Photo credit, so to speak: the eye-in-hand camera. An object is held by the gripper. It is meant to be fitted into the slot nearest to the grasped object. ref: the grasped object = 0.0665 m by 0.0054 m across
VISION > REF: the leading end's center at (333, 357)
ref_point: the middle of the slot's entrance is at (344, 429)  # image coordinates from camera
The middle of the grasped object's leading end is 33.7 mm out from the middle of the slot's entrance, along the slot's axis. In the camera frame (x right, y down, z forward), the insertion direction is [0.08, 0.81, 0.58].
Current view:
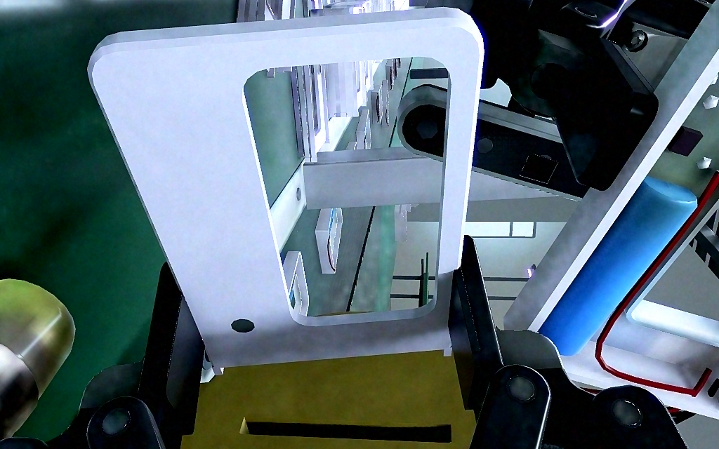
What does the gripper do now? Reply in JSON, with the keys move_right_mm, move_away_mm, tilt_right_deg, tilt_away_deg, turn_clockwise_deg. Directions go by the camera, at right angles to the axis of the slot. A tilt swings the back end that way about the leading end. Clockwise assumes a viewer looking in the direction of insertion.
{"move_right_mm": -0.1, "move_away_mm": -0.2, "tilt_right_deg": 0, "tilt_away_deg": 9, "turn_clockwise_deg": 9}
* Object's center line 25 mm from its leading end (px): (324, 303)
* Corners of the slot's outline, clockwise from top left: (244, 416), (451, 424), (451, 443), (239, 434)
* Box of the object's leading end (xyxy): [215, 340, 451, 375]
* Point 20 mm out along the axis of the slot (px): (337, 389)
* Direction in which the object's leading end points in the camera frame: [0.05, 0.71, 0.70]
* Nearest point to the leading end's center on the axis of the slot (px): (332, 358)
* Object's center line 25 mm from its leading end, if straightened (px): (323, 292)
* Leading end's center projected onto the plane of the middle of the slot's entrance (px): (344, 428)
